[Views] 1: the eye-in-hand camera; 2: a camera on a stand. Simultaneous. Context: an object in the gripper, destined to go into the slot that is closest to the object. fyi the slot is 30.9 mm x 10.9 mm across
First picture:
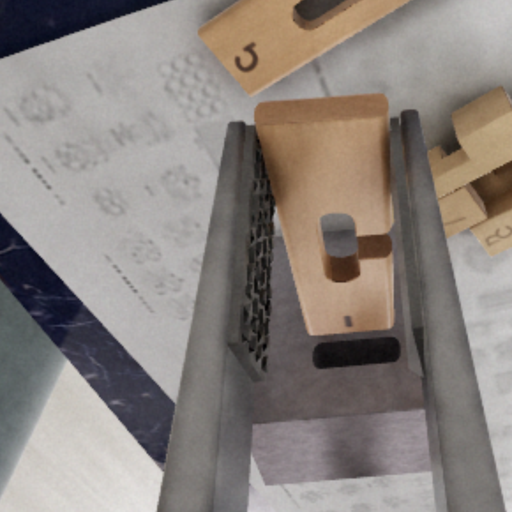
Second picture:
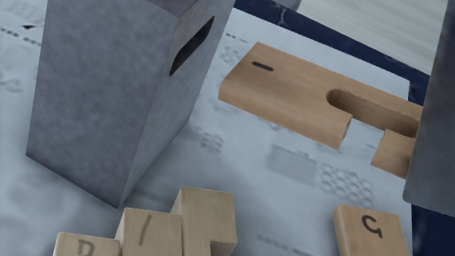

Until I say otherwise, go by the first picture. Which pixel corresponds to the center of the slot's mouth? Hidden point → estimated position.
[356, 352]

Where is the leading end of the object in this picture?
[350, 320]

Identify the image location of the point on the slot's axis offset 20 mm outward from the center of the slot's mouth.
[349, 314]

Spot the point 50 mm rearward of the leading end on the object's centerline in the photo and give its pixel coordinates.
[337, 225]

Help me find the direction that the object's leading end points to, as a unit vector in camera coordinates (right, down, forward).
[0.03, 0.70, 0.72]

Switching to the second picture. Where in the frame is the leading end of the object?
[238, 69]

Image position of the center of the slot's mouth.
[192, 45]

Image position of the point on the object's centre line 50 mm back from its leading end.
[384, 129]

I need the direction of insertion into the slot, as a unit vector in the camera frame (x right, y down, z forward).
[-0.87, -0.49, 0.09]

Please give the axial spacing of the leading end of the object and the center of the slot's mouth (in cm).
1.72 cm

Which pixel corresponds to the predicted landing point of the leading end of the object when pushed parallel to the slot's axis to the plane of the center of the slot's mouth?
[193, 44]

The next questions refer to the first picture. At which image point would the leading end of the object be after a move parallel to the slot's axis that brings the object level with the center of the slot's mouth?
[356, 352]

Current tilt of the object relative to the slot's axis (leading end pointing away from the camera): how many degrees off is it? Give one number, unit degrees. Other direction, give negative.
10.2

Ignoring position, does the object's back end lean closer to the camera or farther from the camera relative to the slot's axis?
closer

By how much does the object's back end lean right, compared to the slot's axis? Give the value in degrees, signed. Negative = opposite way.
1.4

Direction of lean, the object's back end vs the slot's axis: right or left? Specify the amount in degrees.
right, 1.4 degrees

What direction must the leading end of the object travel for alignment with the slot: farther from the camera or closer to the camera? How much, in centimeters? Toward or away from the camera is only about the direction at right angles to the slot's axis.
farther, 0.02 cm

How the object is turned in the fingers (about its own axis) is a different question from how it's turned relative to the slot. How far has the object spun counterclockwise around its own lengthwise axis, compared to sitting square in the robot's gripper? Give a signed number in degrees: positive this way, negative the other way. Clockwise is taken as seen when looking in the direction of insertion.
0.8

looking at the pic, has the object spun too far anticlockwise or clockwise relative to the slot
anticlockwise

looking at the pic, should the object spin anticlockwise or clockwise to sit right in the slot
clockwise

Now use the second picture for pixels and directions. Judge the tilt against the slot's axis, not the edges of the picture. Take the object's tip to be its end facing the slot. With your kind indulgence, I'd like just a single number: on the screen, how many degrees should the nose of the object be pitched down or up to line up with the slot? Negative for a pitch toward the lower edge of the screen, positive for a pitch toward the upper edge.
+6.2°

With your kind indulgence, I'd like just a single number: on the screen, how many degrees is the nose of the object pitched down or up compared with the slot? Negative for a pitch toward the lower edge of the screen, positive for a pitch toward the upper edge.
-6.2°
